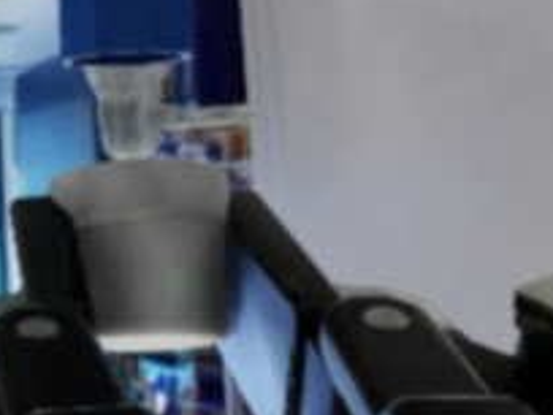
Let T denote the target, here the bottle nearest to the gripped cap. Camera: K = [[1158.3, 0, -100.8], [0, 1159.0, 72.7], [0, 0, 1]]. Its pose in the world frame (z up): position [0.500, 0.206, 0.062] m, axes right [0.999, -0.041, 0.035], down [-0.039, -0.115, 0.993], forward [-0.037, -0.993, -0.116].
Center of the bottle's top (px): (126, 60)
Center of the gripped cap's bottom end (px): (135, 180)
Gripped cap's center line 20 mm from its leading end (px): (146, 321)
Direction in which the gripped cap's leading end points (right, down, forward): [-0.01, -0.94, 0.33]
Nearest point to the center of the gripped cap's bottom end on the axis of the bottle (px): (133, 181)
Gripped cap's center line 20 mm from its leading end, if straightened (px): (144, 322)
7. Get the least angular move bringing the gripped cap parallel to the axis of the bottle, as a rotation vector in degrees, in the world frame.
[13, 1, 0]
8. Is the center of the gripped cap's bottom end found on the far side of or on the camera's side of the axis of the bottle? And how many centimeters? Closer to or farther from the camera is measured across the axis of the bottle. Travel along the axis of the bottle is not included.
Unclear from this view: somewhere between 1.30 cm to the camera's side and 0.20 cm to the far side. I'd look again from closer, or from another side.
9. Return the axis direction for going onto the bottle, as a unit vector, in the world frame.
[0.00, 0.00, -1.00]
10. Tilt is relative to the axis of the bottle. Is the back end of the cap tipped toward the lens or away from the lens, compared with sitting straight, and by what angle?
Toward the lens, 13°
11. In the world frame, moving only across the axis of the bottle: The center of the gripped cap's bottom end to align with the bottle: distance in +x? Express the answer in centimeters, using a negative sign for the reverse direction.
0.05
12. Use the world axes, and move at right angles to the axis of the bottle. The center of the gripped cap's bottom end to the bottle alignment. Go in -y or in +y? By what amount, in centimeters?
-y, 0.52 cm
